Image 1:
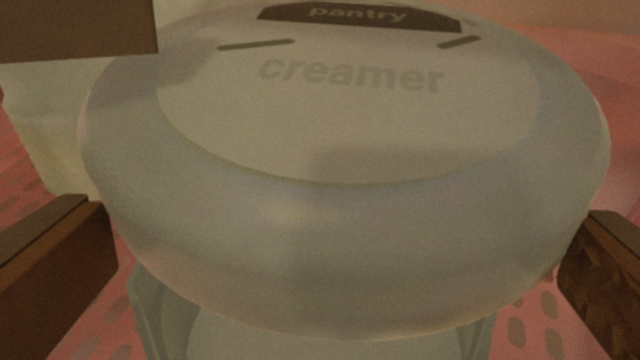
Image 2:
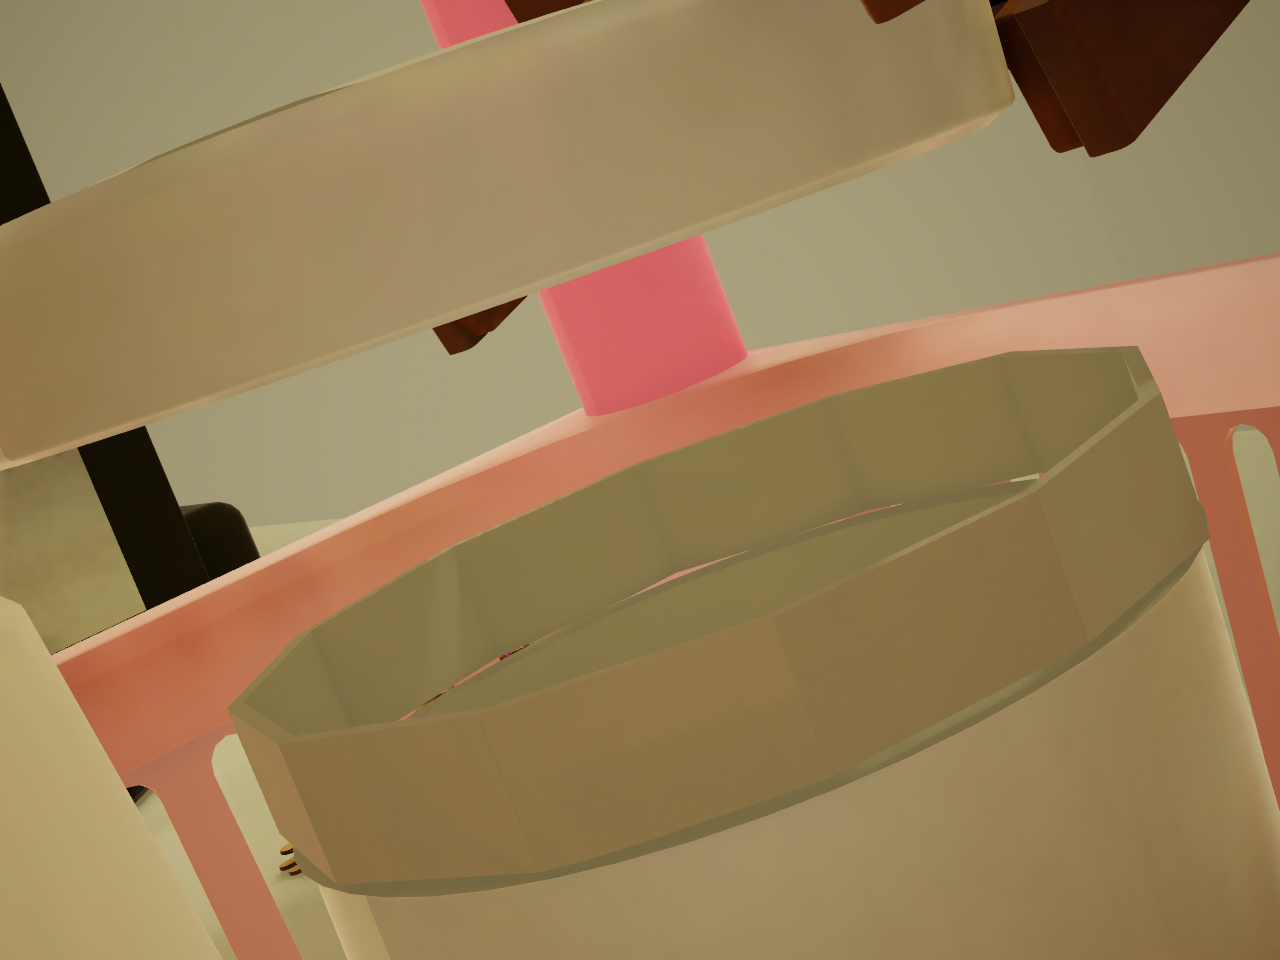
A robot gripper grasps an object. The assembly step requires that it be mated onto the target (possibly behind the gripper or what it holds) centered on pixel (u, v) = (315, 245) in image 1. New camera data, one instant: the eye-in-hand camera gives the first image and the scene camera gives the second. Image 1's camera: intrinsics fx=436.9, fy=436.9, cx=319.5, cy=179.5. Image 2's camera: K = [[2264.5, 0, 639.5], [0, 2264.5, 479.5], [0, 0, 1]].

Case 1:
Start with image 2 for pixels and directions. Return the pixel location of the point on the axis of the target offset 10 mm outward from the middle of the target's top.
[645, 413]

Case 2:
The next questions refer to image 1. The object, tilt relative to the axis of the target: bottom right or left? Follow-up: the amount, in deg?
0.6° left

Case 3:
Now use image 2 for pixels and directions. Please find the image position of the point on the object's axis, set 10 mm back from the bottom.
[451, 180]

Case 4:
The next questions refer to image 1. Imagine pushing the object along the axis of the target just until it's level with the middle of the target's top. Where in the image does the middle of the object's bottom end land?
[338, 225]

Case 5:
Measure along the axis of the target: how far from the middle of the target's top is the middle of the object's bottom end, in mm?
23.5 mm

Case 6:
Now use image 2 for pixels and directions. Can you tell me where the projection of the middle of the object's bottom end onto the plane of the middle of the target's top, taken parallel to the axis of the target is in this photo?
[596, 562]

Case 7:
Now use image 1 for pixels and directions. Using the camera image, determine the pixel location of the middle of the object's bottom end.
[340, 142]

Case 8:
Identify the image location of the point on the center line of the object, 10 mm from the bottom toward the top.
[341, 100]

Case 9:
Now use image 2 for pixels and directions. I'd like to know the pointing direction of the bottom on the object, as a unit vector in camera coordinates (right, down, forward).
[0.33, 0.94, 0.12]

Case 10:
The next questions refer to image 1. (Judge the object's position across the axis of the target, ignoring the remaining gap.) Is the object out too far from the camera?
Yes

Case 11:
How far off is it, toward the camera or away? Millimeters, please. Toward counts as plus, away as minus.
-6.4 mm

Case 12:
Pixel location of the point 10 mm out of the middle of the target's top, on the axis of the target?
[315, 212]

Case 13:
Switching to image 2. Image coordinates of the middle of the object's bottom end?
[493, 297]

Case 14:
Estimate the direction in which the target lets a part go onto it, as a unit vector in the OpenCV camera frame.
[0.35, 0.92, 0.16]

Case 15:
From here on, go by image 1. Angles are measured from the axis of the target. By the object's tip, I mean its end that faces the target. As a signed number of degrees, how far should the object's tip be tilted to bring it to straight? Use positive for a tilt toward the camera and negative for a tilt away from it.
+3.1°

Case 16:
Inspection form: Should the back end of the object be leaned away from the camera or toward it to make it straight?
The back end should be leaned 3.1° away from the camera.

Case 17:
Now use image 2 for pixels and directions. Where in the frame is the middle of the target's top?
[687, 524]
